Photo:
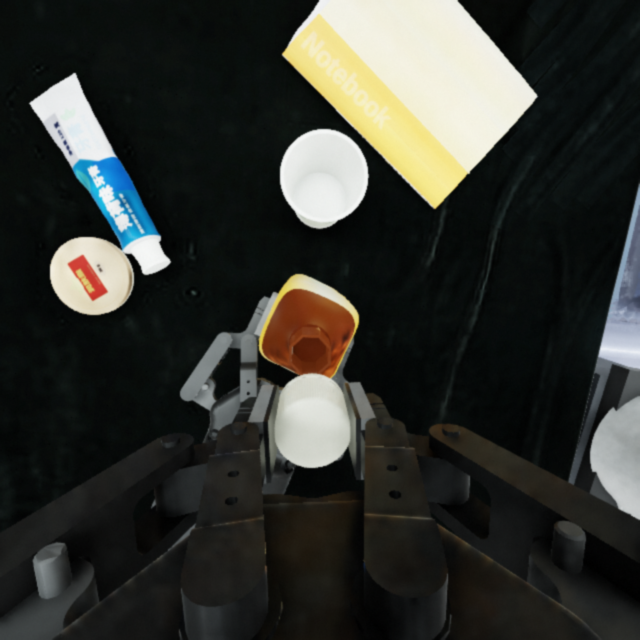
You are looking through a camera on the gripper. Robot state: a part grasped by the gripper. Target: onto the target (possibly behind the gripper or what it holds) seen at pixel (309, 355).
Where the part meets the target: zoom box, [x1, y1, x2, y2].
[240, 310, 400, 470]
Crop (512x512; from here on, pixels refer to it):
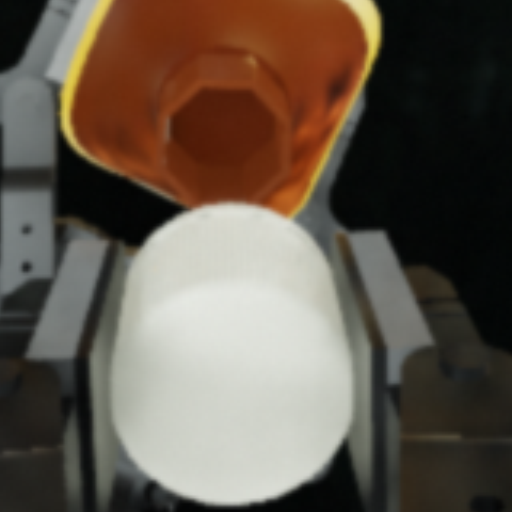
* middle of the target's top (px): (223, 145)
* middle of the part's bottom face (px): (229, 303)
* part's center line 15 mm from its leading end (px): (231, 355)
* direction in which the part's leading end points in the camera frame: [-0.04, -0.20, 0.98]
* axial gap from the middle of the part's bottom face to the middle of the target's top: 31.6 mm
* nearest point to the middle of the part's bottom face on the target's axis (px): (226, 206)
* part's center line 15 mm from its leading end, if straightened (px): (231, 351)
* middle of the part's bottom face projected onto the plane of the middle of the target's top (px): (226, 227)
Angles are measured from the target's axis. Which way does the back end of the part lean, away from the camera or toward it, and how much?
Away from the camera, 2 degrees.
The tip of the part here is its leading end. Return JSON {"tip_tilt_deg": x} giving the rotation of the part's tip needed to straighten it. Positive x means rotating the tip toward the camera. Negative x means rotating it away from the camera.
{"tip_tilt_deg": -2}
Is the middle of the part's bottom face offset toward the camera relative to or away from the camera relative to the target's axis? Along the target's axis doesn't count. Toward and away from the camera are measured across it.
away
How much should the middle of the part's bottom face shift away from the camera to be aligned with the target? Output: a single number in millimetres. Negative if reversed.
-13.8
